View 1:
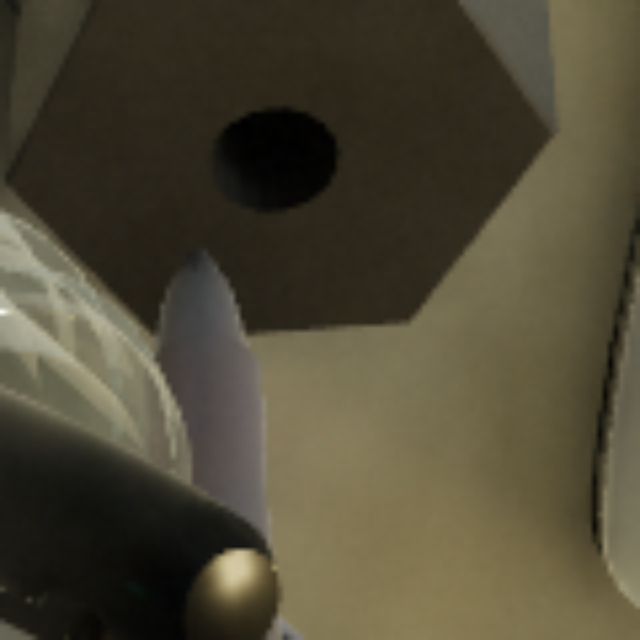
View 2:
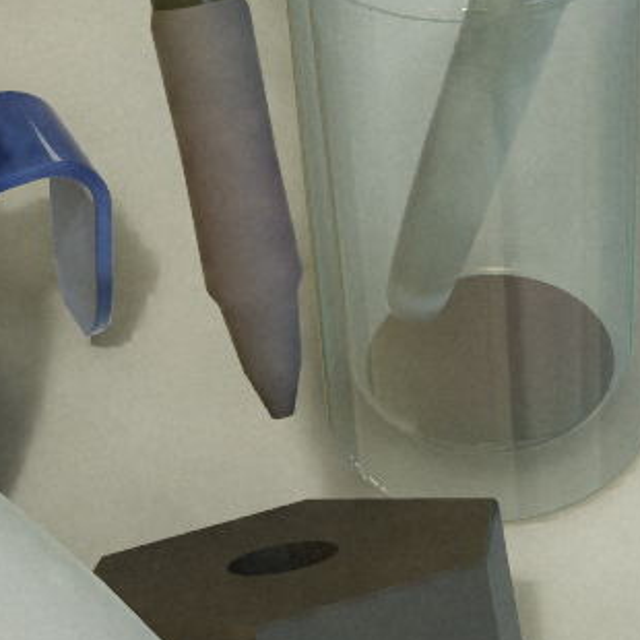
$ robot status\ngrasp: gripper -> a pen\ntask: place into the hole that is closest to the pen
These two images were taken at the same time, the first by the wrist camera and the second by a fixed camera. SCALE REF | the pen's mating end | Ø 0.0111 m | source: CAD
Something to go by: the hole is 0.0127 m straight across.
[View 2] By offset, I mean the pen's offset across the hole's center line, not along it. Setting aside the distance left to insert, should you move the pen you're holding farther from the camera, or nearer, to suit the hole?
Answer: Nearer
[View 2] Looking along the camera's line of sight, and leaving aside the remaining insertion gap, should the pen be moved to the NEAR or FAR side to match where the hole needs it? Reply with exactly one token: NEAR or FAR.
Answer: NEAR
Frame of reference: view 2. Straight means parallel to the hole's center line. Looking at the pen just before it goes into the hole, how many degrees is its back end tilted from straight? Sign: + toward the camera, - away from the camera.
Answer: +3°
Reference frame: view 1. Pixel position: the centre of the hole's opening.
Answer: [273, 161]
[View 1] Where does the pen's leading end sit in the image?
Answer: [196, 258]
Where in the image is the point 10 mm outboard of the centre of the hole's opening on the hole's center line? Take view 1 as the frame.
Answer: [272, 232]
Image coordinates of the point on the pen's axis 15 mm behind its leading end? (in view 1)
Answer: [202, 373]
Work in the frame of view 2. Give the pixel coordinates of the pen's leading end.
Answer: [282, 415]
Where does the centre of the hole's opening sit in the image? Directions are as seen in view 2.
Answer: [282, 558]
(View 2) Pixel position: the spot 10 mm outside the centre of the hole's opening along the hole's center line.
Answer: [266, 472]
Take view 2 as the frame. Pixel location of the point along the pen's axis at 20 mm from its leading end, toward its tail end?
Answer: [247, 245]
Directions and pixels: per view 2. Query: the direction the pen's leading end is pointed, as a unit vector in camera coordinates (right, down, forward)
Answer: [0.20, 0.94, 0.27]
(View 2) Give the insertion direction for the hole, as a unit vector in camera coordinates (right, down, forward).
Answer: [0.18, 0.96, 0.21]
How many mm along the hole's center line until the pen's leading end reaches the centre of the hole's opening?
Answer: 14.6 mm
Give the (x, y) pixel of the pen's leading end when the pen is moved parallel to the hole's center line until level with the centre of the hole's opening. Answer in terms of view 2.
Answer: [305, 538]
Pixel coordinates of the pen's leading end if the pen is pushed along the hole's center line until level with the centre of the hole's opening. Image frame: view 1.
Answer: [199, 153]
